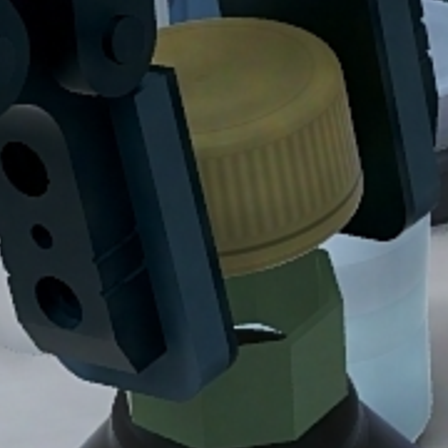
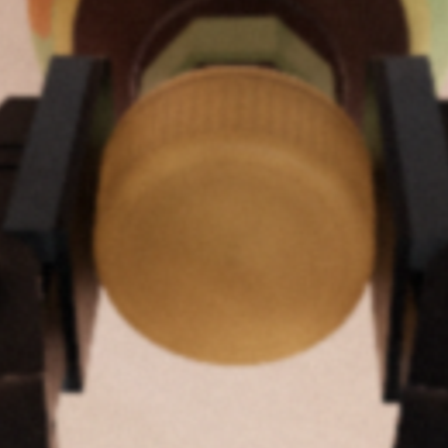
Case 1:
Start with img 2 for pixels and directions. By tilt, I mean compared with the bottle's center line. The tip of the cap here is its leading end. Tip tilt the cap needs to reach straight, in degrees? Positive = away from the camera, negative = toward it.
+6°

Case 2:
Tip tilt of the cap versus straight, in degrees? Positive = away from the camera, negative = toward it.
-6°

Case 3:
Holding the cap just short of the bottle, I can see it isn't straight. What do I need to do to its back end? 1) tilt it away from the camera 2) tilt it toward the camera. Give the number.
2
